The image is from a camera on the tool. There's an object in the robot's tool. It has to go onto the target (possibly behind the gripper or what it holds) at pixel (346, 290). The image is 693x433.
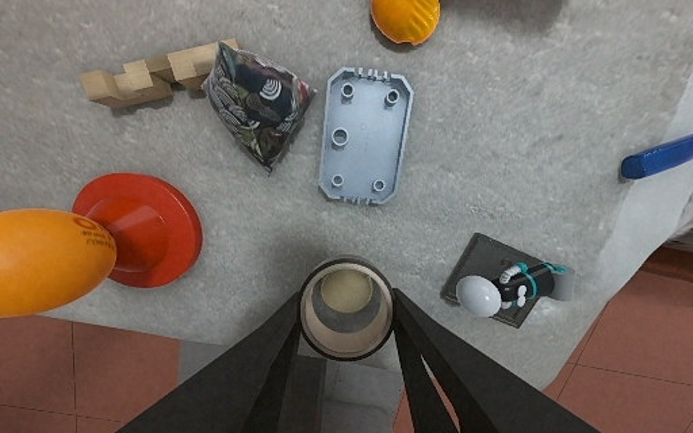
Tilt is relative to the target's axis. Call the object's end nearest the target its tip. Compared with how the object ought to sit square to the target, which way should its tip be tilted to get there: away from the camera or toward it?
Toward it
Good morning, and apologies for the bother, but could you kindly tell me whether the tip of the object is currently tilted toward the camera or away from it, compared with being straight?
Away
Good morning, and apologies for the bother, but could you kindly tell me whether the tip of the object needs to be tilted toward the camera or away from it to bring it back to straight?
Toward
